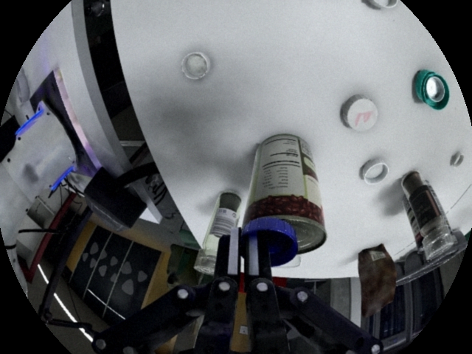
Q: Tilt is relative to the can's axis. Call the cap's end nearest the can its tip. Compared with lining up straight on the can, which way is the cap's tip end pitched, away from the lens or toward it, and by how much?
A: Away from the lens, 19°
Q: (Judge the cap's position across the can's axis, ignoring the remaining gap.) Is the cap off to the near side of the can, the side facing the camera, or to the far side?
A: near
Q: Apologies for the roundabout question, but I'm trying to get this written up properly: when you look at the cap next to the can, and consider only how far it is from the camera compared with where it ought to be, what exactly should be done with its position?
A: Move it farther from the camera
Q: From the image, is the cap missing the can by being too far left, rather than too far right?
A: Yes
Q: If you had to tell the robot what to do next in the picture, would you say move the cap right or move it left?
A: I'd say move it right.
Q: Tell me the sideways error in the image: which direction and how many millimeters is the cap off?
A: Left, 11 mm
